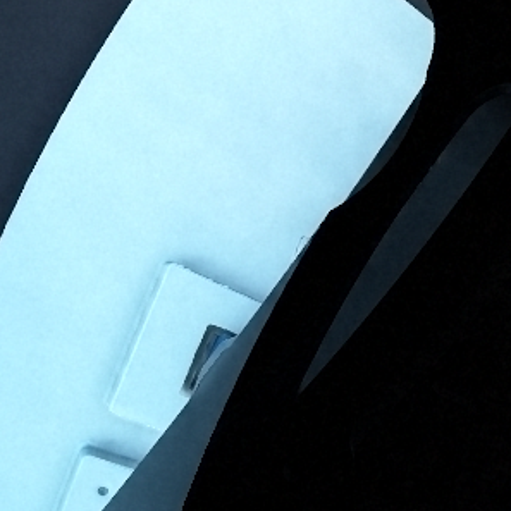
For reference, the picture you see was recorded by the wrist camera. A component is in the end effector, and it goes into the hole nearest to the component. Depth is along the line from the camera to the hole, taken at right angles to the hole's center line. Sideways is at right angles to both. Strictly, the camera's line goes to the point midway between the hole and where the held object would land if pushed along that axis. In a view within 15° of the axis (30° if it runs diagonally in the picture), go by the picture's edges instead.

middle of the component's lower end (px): (213,366)
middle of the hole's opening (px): (210,365)
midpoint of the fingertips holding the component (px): (230,363)
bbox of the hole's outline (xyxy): [188, 332, 232, 396]
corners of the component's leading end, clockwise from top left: (217,336), (234,344), (209,396), (191,388)
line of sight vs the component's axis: 17°
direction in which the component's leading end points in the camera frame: [-0.27, 0.05, 0.96]
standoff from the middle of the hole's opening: 1.5 mm
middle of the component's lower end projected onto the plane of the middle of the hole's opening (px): (212,365)
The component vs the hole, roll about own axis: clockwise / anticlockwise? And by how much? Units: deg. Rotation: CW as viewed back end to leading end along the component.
clockwise, 3°
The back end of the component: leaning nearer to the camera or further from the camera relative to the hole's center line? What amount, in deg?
nearer, 5°
